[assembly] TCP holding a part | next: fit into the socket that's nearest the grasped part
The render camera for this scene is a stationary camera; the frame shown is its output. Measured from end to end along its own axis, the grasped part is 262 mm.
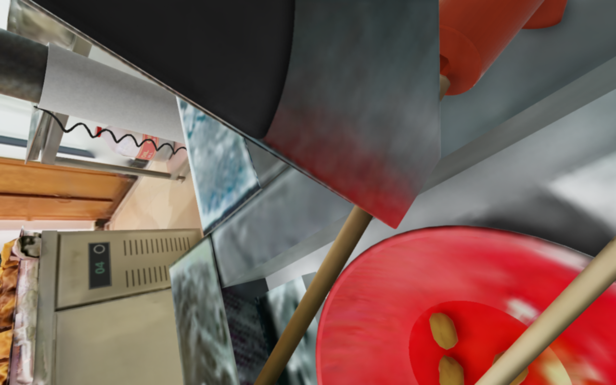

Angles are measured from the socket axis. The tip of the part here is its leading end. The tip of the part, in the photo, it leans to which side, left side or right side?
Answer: left
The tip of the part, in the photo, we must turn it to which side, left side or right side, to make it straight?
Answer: right
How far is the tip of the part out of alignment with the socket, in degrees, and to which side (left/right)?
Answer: 10.6 degrees, left
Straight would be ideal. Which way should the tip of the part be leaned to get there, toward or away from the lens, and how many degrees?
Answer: Away from the lens, 9.8°
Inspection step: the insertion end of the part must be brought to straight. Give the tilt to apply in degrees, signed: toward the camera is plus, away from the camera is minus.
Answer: -9.8°
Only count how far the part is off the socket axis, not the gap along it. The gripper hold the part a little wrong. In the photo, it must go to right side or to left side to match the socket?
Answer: Left side
